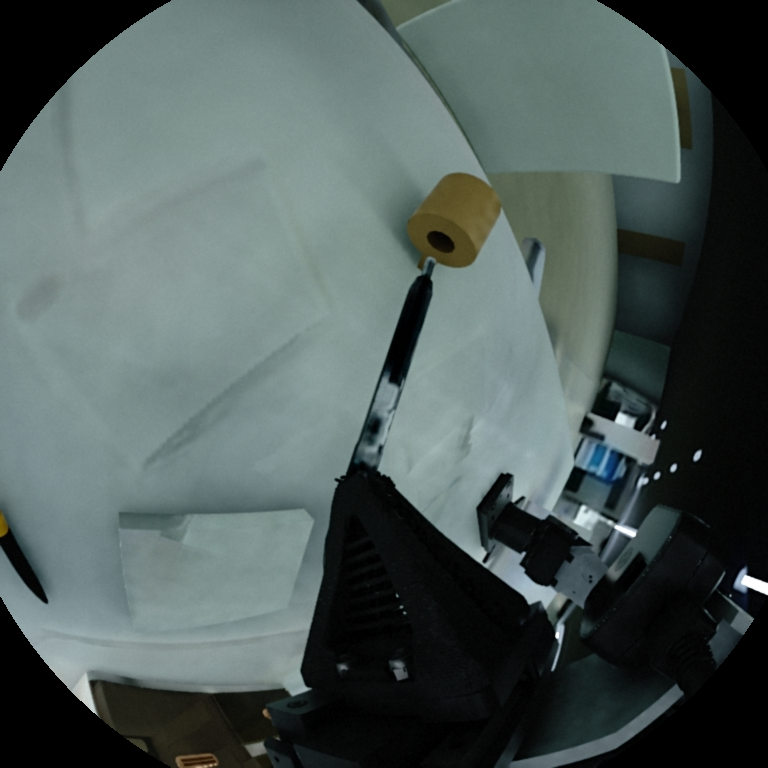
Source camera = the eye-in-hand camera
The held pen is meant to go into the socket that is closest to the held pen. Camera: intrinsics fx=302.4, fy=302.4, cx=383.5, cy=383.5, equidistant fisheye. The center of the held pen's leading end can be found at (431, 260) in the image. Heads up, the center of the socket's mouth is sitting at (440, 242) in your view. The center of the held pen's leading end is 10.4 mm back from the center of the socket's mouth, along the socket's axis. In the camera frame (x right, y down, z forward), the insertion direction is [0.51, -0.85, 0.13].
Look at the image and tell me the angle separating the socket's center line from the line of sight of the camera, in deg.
54
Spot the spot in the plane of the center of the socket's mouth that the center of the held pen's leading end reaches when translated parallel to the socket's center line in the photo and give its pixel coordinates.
(440, 244)
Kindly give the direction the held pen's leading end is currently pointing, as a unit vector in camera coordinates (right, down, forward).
[0.31, -0.94, 0.15]
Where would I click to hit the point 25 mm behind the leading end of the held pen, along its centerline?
(415, 307)
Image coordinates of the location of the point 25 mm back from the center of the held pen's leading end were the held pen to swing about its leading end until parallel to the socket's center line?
(404, 302)
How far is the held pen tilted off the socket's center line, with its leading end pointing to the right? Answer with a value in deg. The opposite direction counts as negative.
-12
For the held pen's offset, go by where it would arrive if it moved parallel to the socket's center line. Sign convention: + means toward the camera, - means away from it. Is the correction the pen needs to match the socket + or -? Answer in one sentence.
The correction is +.
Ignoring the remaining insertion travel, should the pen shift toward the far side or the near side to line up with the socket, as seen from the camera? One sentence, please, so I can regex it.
It should shift toward the near side.
